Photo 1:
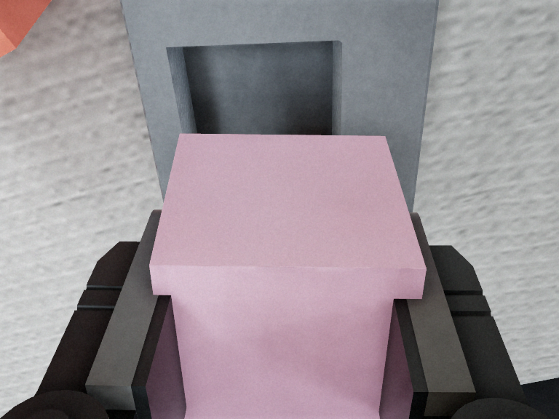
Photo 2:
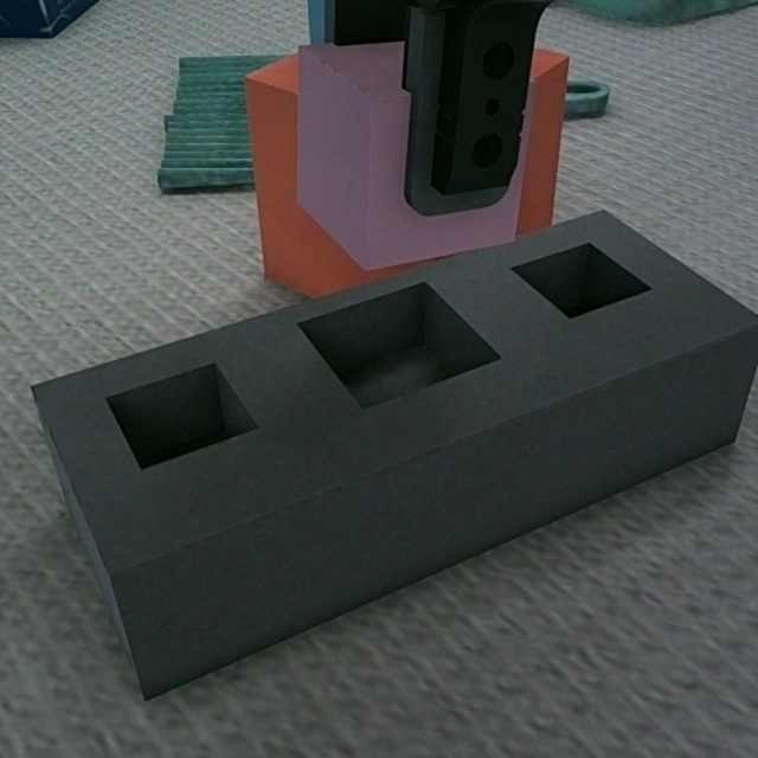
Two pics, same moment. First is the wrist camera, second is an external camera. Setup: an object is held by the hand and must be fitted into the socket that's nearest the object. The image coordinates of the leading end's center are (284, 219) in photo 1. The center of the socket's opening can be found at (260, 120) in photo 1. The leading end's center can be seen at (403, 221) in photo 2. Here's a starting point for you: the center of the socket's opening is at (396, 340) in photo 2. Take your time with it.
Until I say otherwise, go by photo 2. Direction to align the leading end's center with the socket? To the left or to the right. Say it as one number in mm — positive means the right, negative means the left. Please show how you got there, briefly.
Leading end at (403, 221), socket at (396, 340)
Gap along the axis ≈ 34.9 mm
Pushed straight in, it lands at (403, 350)
Its miss has a component of 6.4 px to the right
Scale that way ≈ 4.19 px/mm
Offset = 6.4 / 4.19 = 1.5 mm
Answer: -1.5
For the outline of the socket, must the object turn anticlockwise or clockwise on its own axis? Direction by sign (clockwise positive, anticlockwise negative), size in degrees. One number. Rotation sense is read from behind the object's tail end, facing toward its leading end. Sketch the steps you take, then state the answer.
Across its leading end, its midline runs from (328, 234) to (474, 209)
Matched to the socket, that would run from (329, 235) to (473, 208)
So it's rolled about 2° clockwise
Answer: -2
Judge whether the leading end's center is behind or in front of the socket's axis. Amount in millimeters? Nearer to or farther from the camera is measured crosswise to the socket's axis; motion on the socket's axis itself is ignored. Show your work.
Photo 2: leading end at (403, 221), socket at (396, 340)
Photo 1: leading end at (284, 219), socket at (260, 120)
Let g be the gap along the axis, d the offset away from photo 2's camera, and s the offset to the right in photo 2
s ≈ 1.5 mm
In photo 2 it looks 25.4 mm out along the axis: 0.8 g + 0.6 d = 25.4
In photo 1 it looks 4.3 mm across the axis (right is positive): -0.9 d + 0.44 s = 4.3
Solving: g = 34.8 mm, d = -4.0 mm
Answer: in front, 4.0 mm
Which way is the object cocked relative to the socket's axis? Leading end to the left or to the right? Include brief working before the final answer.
Leading end at (403, 221)
10 mm back along its center line: (406, 177)
If it were straight, that would be at (403, 179)
The difference has a component of 2.9 px to the right
At about 4.79 px/mm, that's 2.9 / 4.79 = 0.6 mm
Its tail end leans asin(0.6 / 10) = 3° that way, so its leading end points to the left
Answer: left
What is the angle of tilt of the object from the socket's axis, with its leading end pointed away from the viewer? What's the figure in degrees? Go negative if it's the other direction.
-5
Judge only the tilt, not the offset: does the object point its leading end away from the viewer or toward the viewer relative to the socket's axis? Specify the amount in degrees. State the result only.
toward, 5 degrees
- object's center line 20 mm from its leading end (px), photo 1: (282, 292)
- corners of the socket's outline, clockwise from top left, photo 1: (166, 47), (343, 37), (339, 181), (191, 189)
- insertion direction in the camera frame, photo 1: [-0.03, -0.63, 0.77]
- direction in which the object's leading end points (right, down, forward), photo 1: [0.02, -0.56, 0.83]
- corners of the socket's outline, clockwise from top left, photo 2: (293, 323), (425, 281), (505, 358), (363, 409)
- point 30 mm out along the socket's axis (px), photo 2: (396, 231)
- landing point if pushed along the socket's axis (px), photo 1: (279, 121)
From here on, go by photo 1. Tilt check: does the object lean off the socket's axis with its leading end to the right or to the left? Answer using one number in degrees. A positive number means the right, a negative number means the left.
3
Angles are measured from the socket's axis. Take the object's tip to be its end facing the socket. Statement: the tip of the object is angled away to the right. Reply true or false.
true
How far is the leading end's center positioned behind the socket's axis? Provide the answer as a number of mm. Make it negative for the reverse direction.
0.5
